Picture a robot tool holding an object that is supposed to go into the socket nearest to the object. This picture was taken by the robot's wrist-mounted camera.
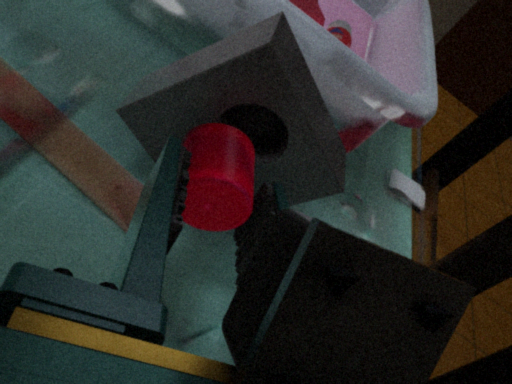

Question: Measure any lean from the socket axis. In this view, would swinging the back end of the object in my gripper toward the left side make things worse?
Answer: No
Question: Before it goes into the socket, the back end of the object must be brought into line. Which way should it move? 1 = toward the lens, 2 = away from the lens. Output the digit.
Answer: 1
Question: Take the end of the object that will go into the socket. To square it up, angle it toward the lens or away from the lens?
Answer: Away from the lens
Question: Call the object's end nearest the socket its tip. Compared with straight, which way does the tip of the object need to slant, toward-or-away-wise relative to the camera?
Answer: Away from the camera
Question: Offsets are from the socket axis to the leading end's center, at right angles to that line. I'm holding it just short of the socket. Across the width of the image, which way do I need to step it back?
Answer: To the right.
